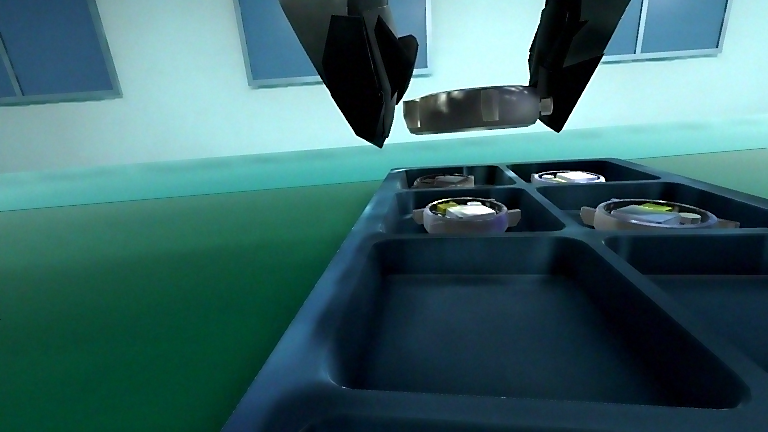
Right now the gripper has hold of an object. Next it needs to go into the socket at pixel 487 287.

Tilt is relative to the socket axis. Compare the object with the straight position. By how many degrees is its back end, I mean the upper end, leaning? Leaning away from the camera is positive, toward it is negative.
+4.5°
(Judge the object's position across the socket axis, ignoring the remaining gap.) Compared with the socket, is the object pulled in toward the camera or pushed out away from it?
Pushed out
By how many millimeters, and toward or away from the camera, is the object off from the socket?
32.5 mm away from the camera.
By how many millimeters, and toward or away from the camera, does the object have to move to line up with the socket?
32.5 mm toward the camera.
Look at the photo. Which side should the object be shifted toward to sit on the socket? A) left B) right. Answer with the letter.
B
